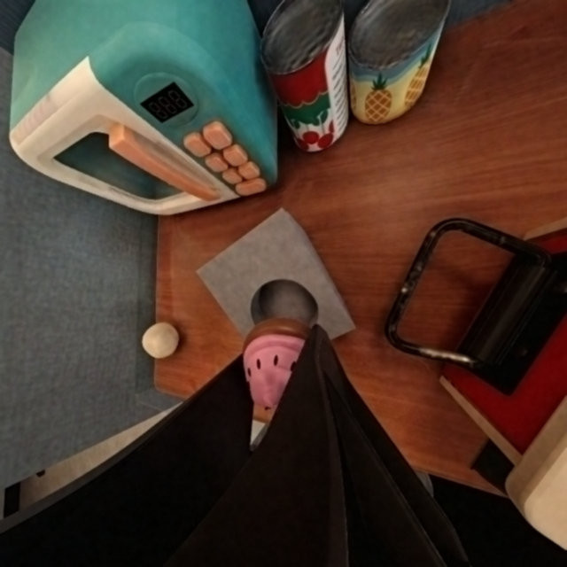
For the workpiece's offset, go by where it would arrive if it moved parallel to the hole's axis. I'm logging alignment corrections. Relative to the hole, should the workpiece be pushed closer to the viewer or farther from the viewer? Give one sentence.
It should be pushed closer to the viewer.
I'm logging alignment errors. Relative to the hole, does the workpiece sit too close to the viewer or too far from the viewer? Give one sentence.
It sits too far from the viewer.
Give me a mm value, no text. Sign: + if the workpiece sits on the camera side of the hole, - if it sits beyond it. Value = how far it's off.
-6.0
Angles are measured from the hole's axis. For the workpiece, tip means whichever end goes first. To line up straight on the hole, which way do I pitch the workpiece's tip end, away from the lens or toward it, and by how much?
Away from the lens, 9°
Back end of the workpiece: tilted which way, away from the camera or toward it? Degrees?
Away from the camera, 9°
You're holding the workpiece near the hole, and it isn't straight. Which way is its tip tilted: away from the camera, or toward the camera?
toward
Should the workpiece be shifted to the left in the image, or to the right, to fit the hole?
It should be shifted to the left.
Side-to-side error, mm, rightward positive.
9.3 mm
